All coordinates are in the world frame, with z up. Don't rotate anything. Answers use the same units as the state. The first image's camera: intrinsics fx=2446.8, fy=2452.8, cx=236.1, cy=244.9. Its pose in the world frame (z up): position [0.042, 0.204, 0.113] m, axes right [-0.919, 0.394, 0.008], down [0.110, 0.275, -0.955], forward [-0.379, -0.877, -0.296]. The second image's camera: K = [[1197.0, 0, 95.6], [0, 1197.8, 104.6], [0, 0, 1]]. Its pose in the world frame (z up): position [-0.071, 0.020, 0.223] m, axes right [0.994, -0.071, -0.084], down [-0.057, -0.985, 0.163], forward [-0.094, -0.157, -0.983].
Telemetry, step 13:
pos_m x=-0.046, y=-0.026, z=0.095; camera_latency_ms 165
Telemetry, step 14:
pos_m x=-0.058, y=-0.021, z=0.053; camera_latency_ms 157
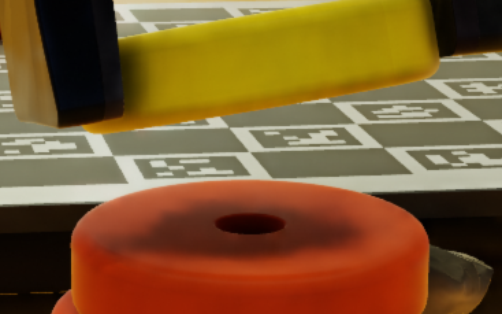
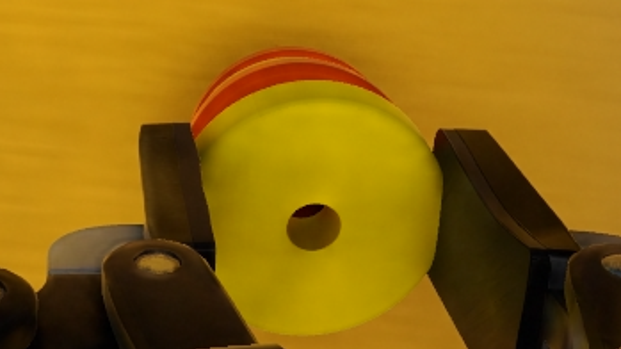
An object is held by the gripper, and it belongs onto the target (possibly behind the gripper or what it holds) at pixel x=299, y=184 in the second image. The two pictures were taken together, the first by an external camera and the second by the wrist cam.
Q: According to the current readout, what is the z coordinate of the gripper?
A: 0.053 m

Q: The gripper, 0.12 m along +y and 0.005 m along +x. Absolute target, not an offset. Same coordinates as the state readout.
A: x=-0.053, y=0.099, z=0.053

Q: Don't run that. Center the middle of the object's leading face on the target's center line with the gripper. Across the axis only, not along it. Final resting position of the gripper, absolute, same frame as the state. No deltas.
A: x=-0.057, y=-0.022, z=0.053
